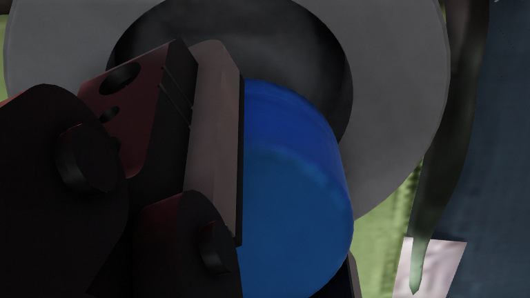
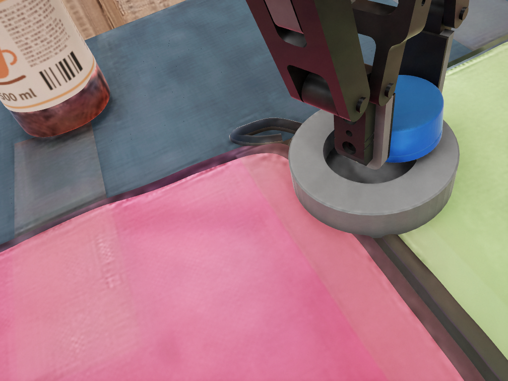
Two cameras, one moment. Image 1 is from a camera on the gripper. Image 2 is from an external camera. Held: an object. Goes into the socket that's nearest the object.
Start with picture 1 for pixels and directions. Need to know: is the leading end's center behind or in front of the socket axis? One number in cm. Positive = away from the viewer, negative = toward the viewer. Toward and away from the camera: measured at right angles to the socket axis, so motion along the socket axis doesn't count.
1.27

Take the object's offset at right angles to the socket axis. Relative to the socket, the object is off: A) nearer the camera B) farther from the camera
B

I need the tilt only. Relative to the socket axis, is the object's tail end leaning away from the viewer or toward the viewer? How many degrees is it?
toward, 1°

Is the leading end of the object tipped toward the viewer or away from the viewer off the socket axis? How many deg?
away, 1°

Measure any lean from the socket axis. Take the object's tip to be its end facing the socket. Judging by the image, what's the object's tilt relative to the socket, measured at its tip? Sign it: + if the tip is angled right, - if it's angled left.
-3°

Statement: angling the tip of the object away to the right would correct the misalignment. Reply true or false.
true
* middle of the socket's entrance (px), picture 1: (229, 103)
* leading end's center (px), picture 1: (229, 170)
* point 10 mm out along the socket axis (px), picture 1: (228, 137)
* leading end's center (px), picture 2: (394, 133)
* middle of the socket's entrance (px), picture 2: (370, 148)
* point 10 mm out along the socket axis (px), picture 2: (370, 132)
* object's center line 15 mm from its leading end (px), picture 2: (394, 107)
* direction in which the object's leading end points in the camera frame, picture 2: [0.22, 0.67, 0.71]
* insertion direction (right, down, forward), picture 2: [0.19, 0.63, 0.75]
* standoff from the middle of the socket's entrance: 0.28 cm
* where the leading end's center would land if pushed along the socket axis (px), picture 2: (394, 137)
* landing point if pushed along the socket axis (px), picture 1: (230, 160)

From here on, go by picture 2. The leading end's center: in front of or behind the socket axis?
behind

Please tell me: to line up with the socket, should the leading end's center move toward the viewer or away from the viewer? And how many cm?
toward, 0.69 cm
